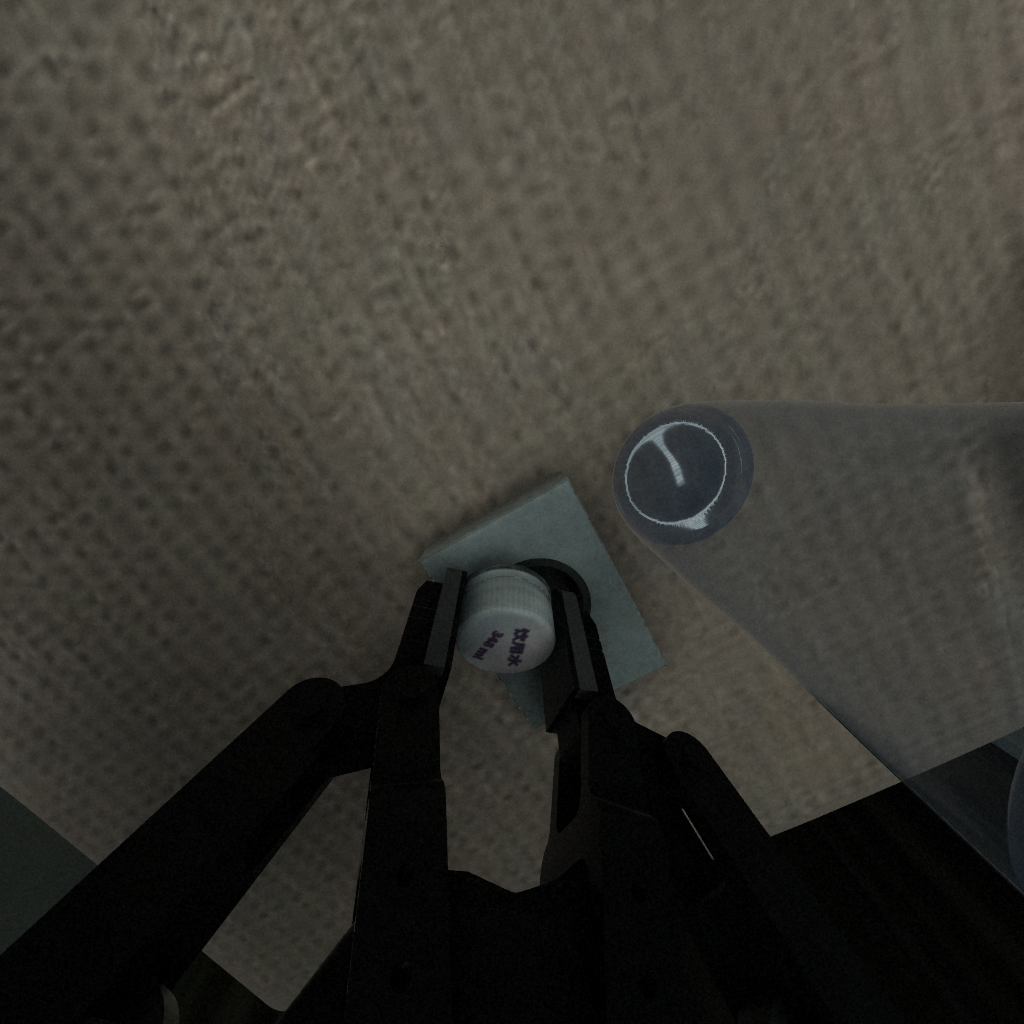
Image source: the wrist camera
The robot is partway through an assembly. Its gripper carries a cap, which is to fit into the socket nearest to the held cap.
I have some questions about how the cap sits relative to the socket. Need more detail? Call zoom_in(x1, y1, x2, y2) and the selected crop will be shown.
zoom_in(330, 450, 630, 750)
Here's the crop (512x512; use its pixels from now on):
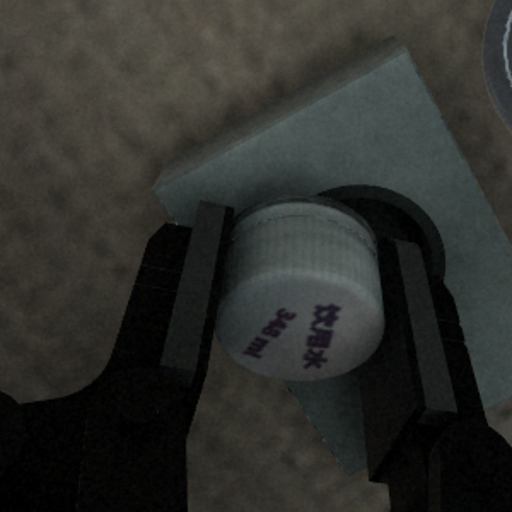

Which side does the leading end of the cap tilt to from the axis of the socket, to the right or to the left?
right

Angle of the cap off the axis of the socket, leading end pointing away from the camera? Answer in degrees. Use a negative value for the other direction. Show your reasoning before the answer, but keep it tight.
Leading end at (299, 252)
10 mm back along its center line: (298, 292)
If it were straight, that would be at (299, 278)
The difference has a component of 15.1 px further from the camera
At about 4.81 px/mm, that's 15.1 / 4.81 = 3.1 mm
Its tail end leans asin(3.1 / 10) = 18° that way, so its leading end points nearer to the camera
So: -18

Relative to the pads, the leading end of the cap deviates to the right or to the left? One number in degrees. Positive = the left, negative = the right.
0

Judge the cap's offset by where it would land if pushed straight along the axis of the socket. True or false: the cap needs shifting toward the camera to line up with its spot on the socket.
False

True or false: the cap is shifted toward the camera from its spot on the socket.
True
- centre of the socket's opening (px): (356, 268)
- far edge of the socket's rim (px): (363, 335)
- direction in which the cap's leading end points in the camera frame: [0.00, -0.54, 0.84]
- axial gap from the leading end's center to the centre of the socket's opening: 7.8 mm
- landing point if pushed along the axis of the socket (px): (298, 235)
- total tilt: 19 deg
